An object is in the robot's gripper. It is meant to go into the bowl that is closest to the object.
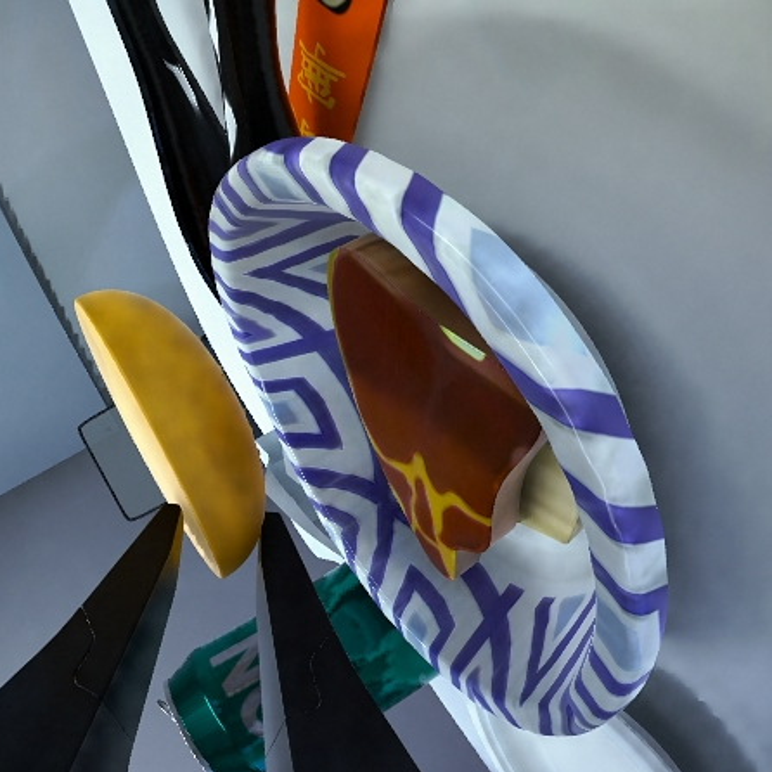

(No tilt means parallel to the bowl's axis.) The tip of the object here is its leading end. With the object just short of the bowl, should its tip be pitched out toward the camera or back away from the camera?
Out toward the camera
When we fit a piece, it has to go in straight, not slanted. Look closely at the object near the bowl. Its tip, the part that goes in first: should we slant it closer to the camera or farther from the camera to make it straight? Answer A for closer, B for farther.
A
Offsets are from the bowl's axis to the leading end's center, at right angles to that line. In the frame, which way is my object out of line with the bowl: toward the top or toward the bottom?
top
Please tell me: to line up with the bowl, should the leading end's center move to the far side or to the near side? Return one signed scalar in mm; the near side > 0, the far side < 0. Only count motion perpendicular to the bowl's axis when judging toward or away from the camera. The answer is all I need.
7.9
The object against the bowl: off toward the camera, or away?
away
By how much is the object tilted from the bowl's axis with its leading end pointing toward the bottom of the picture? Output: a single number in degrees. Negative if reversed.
0
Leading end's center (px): (227, 400)
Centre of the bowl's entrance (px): (375, 477)
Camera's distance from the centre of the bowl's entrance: 13.1 cm
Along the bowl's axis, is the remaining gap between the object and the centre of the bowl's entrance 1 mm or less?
No
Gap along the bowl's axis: 19.7 mm
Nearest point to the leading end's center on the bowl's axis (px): (303, 521)
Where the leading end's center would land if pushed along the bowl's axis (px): (297, 362)
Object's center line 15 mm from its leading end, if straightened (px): (171, 430)
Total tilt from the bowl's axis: 4°
